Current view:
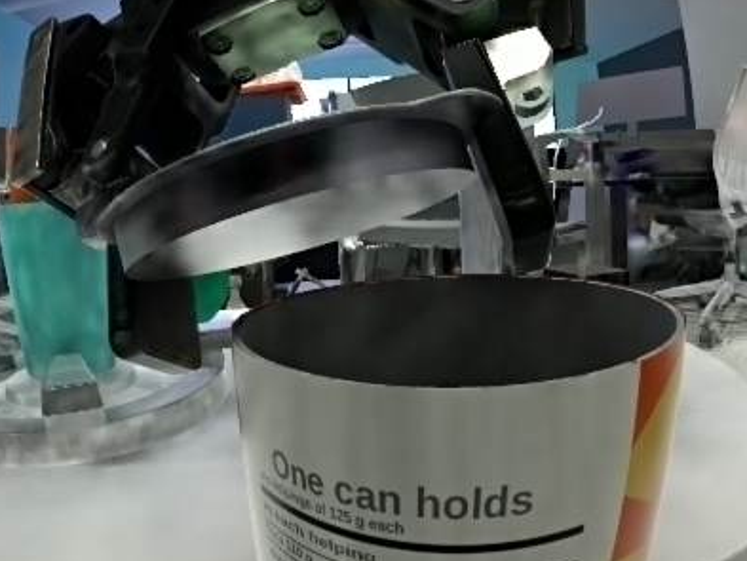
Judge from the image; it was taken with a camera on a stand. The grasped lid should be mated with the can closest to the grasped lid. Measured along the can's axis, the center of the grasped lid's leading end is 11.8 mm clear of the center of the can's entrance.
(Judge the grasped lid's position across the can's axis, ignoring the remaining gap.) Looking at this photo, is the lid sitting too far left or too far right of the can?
It's sitting too far left.

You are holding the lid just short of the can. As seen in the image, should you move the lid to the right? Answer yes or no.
Yes

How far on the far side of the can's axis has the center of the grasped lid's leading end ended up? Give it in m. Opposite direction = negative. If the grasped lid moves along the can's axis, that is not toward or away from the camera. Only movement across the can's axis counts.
0.0150

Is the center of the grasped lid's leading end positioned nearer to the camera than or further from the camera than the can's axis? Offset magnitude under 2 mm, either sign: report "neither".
Further

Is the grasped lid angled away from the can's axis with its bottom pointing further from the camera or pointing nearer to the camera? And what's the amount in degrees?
9° nearer

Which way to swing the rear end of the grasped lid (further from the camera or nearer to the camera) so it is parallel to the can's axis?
Nearer

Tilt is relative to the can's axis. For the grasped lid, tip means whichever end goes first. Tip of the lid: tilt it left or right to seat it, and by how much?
Left by 14°

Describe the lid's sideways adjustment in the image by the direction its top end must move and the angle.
Right, 14°

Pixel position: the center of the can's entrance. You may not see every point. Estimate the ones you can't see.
[458, 312]

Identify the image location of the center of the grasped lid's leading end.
[302, 231]

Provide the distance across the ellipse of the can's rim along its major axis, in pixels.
437

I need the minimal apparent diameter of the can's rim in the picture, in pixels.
108

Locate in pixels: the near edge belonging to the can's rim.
[511, 386]

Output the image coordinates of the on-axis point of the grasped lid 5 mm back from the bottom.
[294, 203]

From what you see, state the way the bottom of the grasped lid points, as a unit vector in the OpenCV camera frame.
[0.28, 0.96, -0.09]

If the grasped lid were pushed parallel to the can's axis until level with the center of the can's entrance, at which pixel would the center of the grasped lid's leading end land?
[307, 300]
